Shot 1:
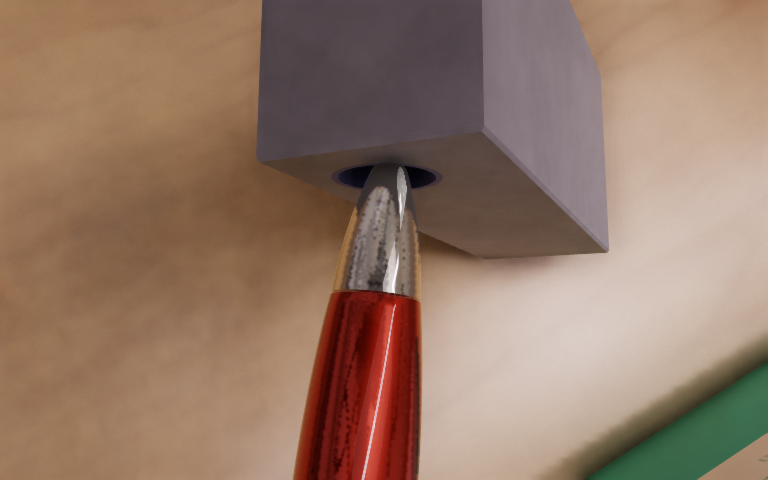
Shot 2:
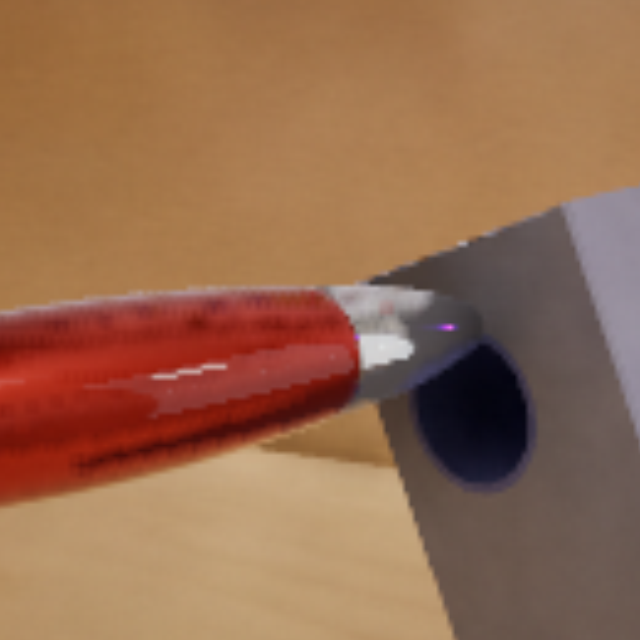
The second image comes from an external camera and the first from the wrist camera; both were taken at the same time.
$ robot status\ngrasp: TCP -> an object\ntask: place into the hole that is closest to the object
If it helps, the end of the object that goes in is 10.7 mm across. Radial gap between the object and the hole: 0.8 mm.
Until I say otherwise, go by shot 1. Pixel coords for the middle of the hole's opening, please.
(386, 178)

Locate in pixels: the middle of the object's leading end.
(390, 166)

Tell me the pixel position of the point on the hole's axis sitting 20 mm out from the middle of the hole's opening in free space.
(385, 340)

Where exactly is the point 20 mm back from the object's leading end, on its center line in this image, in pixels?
(372, 342)

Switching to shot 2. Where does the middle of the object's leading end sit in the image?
(470, 325)

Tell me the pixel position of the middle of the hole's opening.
(471, 410)

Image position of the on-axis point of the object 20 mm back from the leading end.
(266, 362)

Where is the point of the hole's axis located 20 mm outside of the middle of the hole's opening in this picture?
(287, 468)

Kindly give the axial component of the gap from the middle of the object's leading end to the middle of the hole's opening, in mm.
0.5

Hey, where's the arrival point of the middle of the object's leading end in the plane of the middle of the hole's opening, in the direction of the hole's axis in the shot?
(474, 323)

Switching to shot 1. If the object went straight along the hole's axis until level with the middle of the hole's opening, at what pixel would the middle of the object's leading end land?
(390, 162)

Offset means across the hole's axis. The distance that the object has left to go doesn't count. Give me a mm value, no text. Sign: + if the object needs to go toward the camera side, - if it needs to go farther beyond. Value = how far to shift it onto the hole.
-7.3

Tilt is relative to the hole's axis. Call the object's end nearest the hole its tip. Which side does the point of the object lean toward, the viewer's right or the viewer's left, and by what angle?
The viewer's right, 5°

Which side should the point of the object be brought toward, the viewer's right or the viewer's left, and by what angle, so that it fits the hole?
The viewer's left, 5°

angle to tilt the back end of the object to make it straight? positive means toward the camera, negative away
-2°
